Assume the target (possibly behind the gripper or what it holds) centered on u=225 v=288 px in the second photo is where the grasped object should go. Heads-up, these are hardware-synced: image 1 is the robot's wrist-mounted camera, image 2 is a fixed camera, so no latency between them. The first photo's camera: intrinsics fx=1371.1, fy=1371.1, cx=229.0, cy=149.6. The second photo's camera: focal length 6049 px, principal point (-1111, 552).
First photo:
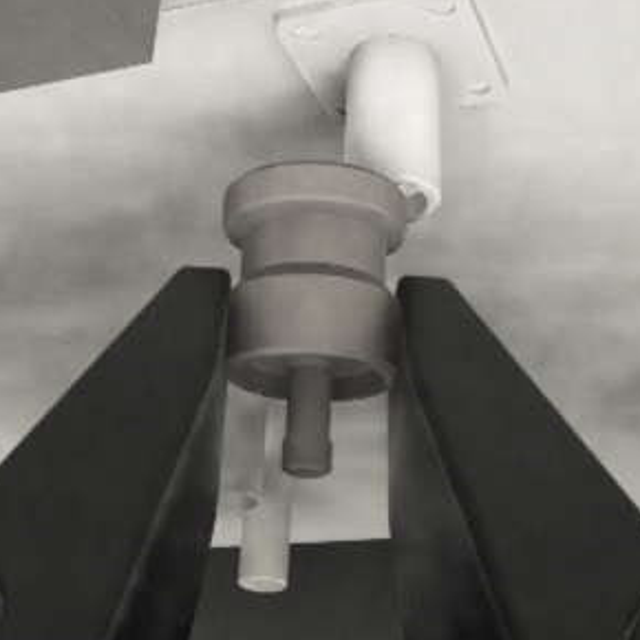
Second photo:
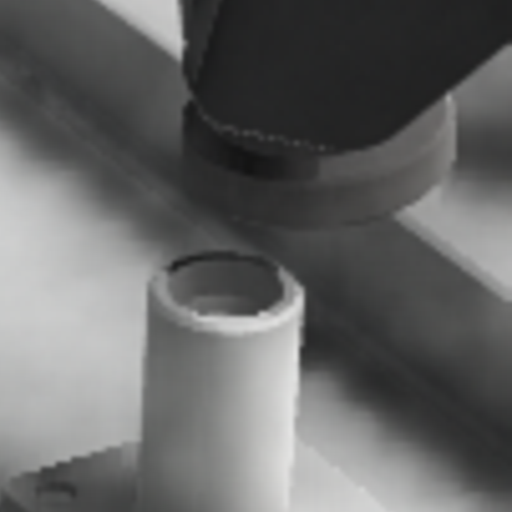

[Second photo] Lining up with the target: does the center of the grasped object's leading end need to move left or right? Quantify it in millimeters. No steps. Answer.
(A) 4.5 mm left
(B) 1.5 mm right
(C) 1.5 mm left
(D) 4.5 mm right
A

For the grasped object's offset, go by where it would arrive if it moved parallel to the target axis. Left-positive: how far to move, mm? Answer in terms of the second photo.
4.5 mm
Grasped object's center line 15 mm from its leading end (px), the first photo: (309, 378)
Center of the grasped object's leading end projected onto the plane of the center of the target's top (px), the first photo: (317, 159)
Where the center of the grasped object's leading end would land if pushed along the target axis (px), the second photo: (313, 220)
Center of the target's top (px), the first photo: (391, 202)

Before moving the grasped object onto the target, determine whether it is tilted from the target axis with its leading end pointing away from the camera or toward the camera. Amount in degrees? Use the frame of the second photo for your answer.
Away, 3°
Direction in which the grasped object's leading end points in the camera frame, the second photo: [0.18, 0.81, 0.55]
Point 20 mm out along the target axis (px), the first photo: (388, 424)
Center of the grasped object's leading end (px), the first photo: (315, 197)

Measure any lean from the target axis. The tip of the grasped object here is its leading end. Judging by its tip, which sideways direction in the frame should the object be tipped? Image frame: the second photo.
Left

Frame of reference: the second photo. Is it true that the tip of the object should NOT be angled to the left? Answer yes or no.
no

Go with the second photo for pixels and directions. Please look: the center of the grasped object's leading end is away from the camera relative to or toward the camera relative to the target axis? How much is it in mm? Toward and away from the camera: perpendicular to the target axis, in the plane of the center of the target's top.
Away, 7.9 mm

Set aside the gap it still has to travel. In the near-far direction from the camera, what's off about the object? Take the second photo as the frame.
It's too far from the camera.
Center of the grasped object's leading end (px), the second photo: (317, 162)
